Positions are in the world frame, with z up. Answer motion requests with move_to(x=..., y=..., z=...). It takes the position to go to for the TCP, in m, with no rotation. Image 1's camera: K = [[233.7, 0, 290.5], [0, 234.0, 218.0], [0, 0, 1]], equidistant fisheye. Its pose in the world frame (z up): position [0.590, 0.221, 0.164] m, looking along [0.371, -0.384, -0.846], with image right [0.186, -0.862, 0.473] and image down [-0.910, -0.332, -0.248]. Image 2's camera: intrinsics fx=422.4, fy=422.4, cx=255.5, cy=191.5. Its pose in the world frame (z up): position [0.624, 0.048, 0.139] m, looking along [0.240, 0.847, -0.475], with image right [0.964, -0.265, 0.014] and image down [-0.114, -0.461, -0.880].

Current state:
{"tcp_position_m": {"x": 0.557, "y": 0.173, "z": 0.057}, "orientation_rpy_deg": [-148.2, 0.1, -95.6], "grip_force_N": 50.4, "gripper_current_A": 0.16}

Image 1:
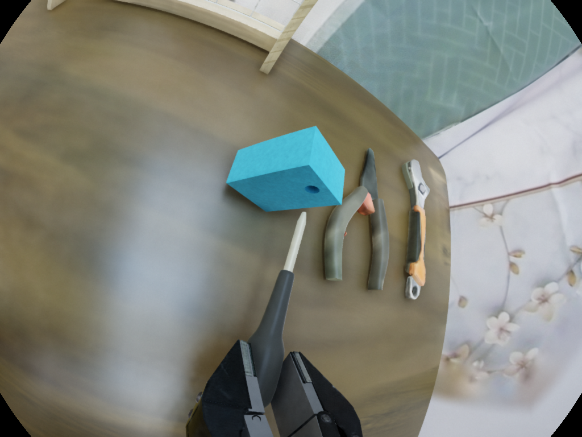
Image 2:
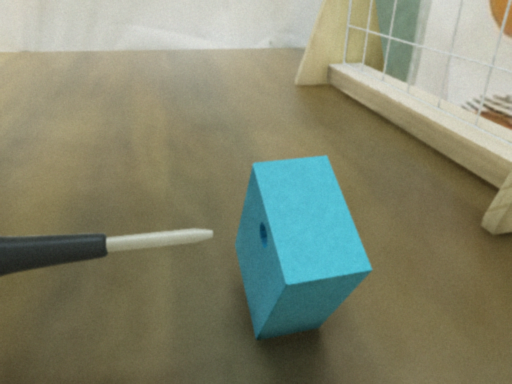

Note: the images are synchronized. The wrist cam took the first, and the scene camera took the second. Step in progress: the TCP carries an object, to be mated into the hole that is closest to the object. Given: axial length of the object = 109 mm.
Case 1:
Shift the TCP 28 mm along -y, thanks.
move_to(x=0.557, y=0.145, z=0.057)
